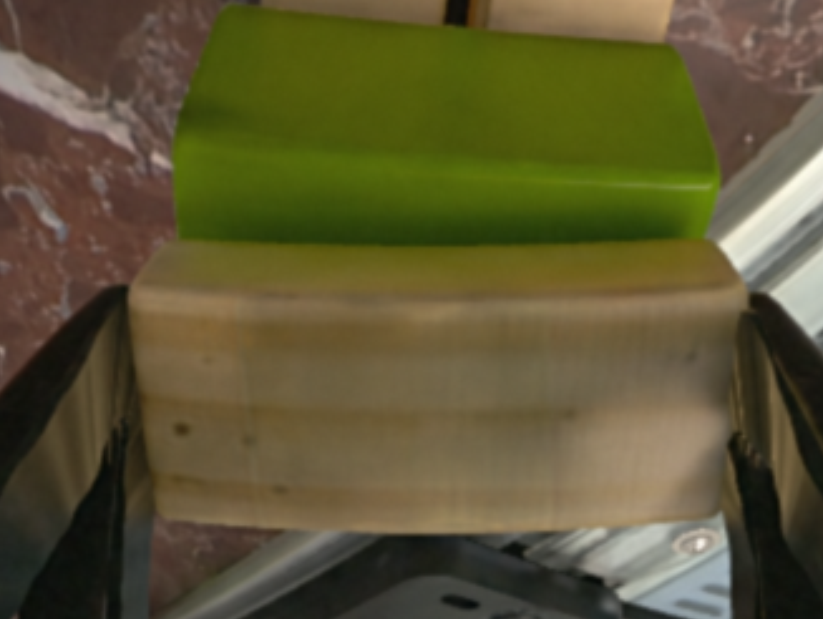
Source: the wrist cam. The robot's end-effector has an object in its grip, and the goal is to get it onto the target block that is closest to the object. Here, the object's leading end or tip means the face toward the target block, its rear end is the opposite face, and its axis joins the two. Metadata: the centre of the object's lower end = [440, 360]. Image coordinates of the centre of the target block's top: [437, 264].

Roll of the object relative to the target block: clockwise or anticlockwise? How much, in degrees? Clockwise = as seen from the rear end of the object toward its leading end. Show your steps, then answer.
Across its leading end, its midline runs from [173, 349] to [708, 350]
Matched to the target block, that would run from [172, 323] to [704, 376]
So it's rolled about 7° anticlockwise
Answer: Anticlockwise, 7°
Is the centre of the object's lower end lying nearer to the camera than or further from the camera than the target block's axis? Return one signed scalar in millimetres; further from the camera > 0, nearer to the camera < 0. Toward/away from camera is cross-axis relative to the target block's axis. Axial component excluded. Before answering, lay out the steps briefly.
Leading end at [440, 360], target block at [437, 264]
Gap along the axis ≈ 9.0 mm
Pushed straight on, it lands at [441, 303]
Its miss has a component of 39.4 px further from the camera
Scale that way ≈ 5.98 px/mm
Offset = 39.4 / 5.98 = 6.6 mm
Answer: 6.6
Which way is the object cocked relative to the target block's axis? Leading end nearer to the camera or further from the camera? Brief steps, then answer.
Leading end at [440, 360]
10 mm back along its center line: [438, 405]
If it were straight, that would be at [437, 431]
The difference has a component of 20.7 px nearer to the camera
At about 5.65 px/mm, that's 20.7 / 5.65 = 3.7 mm
Its rear end leans asin(3.7 / 10) = 22° that way, so its leading end points further from the camera
Answer: Further
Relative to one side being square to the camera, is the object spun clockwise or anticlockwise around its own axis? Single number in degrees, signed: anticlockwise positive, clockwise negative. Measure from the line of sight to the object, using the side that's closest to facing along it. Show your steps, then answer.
Across its leading end, its midline runs from [173, 349] to [708, 350]
Square to the camera, that would run from [173, 341] to [707, 358]
So it's rolled about 2° anticlockwise
Answer: 2
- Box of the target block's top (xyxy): [166, 131, 728, 359]
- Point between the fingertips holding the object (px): [438, 353]
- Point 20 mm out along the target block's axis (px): [432, 401]
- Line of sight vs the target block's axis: 44°
